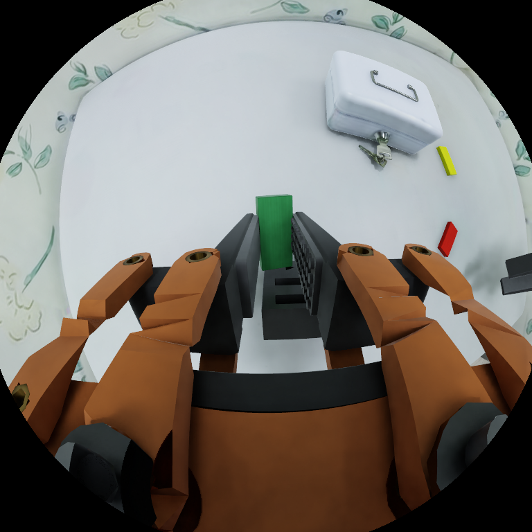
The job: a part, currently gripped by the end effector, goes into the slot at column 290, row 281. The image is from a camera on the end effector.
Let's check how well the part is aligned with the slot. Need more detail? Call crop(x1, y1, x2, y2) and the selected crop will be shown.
crop(190, 170, 330, 310)
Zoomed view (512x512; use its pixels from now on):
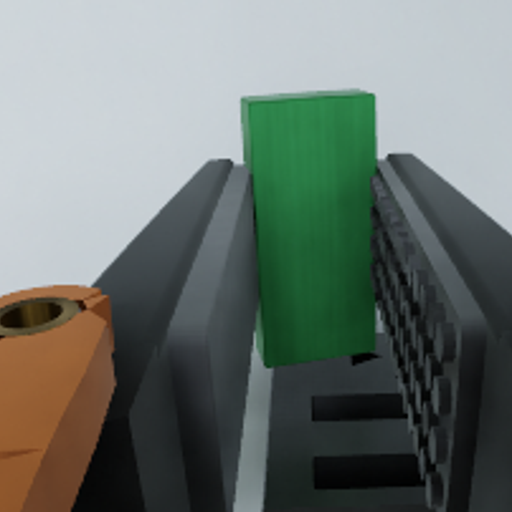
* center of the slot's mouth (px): (369, 406)
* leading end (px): (315, 351)
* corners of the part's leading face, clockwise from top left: (255, 349), (362, 333), (377, 352), (265, 370)
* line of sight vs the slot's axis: 57 deg
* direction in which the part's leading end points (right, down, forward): [0.05, 0.88, 0.46]
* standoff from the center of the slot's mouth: 8.9 mm
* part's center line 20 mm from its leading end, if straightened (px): (313, 237)
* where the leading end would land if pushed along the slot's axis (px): (316, 396)
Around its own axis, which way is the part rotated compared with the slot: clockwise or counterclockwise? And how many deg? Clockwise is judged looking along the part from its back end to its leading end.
15 deg counterclockwise
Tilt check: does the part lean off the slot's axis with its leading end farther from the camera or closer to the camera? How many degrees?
0 deg
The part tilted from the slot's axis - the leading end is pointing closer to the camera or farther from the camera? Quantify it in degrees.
0 deg
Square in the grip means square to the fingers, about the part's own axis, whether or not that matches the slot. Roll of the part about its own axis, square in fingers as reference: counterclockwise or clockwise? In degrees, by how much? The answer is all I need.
14 deg counterclockwise
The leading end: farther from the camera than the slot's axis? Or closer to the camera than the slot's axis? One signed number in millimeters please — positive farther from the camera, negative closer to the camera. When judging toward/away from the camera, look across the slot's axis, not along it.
+3.2
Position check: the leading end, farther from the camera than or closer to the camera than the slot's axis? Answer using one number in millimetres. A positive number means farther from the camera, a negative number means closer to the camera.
+3.2
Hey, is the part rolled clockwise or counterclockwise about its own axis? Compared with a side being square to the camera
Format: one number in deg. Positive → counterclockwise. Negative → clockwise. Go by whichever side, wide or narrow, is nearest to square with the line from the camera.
+15
